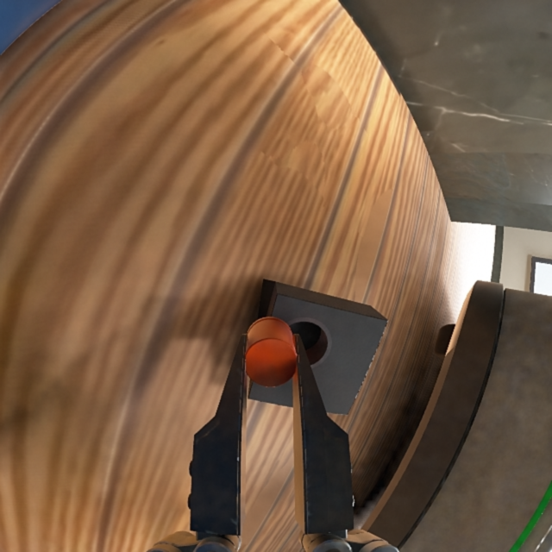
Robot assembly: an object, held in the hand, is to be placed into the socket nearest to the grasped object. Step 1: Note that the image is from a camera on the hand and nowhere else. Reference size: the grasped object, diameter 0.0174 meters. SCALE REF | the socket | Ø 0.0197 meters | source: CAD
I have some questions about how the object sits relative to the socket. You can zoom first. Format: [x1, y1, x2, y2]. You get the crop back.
[180, 250, 390, 460]
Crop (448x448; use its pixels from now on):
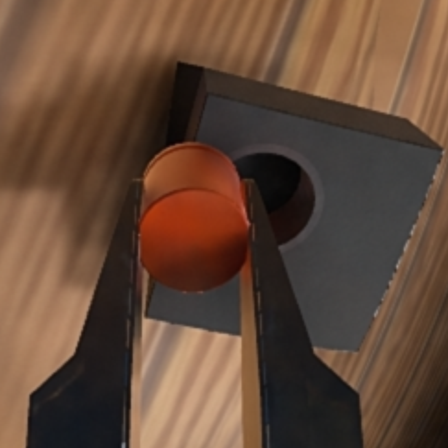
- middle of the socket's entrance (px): (261, 203)
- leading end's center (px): (191, 189)
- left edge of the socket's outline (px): (207, 211)
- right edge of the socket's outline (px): (315, 194)
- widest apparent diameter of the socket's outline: 108 px
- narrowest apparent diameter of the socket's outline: 96 px
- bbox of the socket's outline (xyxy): [207, 152, 315, 250]
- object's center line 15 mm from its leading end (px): (192, 220)
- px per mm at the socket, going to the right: 5.5
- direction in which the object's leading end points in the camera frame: [-0.04, -0.09, 1.00]
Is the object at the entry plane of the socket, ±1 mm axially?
yes
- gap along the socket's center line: 1 mm
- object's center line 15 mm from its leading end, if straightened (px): (191, 228)
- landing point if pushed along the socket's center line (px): (191, 187)
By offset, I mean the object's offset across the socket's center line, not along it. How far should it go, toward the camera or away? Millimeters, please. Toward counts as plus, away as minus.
-5 mm
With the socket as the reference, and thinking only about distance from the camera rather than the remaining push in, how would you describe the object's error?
Closer to the camera than the target
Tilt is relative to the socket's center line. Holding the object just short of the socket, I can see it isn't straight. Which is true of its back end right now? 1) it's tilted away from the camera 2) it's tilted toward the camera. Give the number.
2
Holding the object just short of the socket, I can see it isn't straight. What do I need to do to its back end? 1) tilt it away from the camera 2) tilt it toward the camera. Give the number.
1
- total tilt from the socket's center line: 5°
